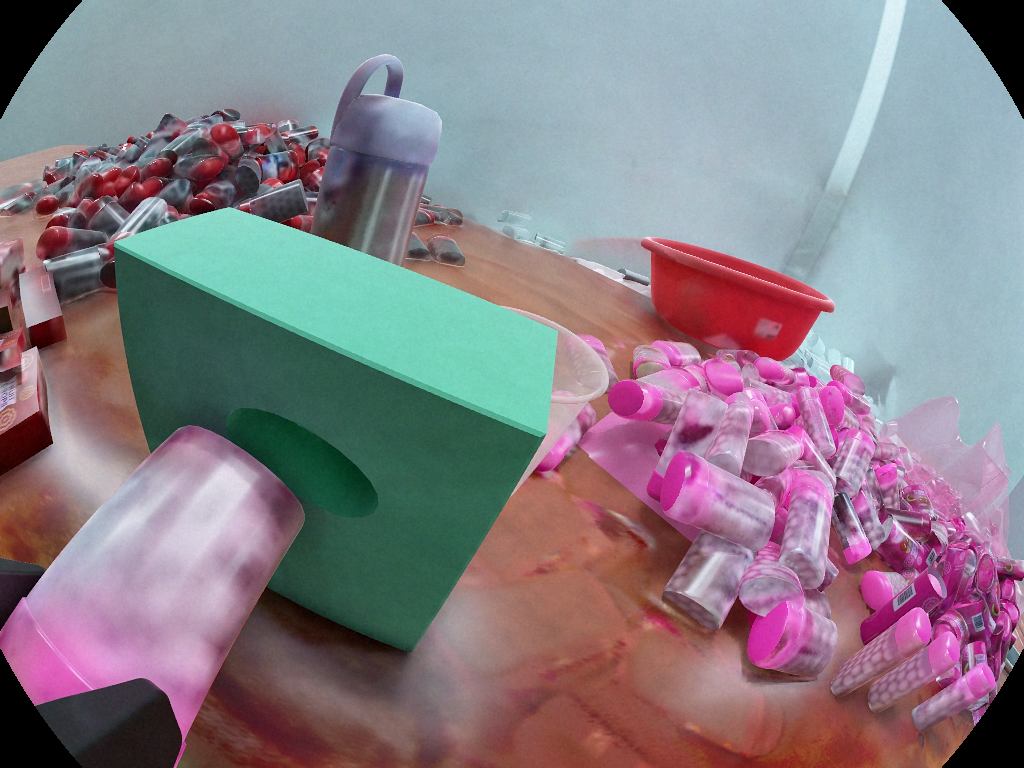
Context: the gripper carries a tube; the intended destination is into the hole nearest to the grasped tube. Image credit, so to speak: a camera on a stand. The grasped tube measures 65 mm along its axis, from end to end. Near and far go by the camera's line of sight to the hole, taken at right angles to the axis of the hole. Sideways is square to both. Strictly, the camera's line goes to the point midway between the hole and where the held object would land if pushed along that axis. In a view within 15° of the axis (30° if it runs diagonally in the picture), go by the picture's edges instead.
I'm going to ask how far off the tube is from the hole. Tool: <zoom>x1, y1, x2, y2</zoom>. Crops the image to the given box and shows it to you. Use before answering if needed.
<zoom>70, 290, 510, 730</zoom>
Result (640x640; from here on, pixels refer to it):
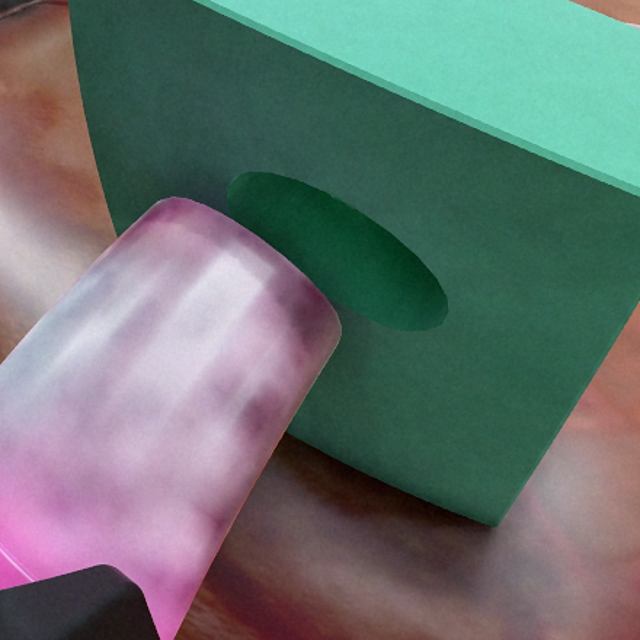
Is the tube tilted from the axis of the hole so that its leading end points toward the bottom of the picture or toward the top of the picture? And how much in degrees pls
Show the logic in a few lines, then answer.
Leading end at (241, 264)
30 mm back along its center line: (114, 427)
If it were straight, that would be at (111, 424)
The difference has a component of 3.4 px toward the bottom of the picture
At about 8.65 px/mm, that's 3.4 / 8.65 = 0.4 mm
Its back end leans asin(0.4 / 30) = 1° that way, so its leading end points toward the top of the picture
So: Up, 1°
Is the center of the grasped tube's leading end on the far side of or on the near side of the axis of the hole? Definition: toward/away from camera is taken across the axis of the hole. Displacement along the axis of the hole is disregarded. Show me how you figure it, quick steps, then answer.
Leading end at (241, 264), hole at (327, 250)
Gap along the axis ≈ 5.0 mm
Pushed straight in, it lands at (261, 242)
Its miss has a component of 40.1 px to the far side
Scale that way ≈ 3.64 px/mm
Offset = 40.1 / 3.64 = 11.0 mm
So: Far side
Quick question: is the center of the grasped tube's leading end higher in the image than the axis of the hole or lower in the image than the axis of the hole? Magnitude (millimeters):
Higher, 7.7 mm
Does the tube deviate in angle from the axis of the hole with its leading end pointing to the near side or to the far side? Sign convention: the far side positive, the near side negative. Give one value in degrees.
-2
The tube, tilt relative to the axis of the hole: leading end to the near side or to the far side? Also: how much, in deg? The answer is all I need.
Near side, 2°
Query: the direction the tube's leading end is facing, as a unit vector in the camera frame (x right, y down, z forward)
[0.16, -0.52, 0.84]
